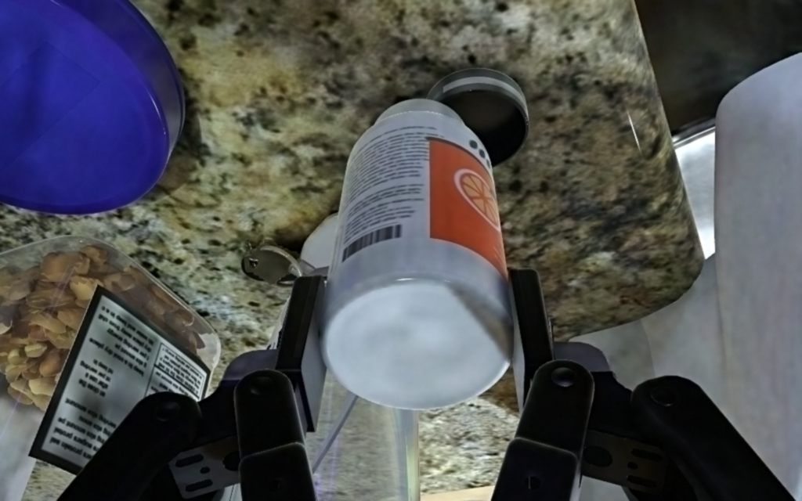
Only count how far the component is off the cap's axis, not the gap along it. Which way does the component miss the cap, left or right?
left
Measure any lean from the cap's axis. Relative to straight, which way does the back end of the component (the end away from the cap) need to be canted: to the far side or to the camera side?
Far side
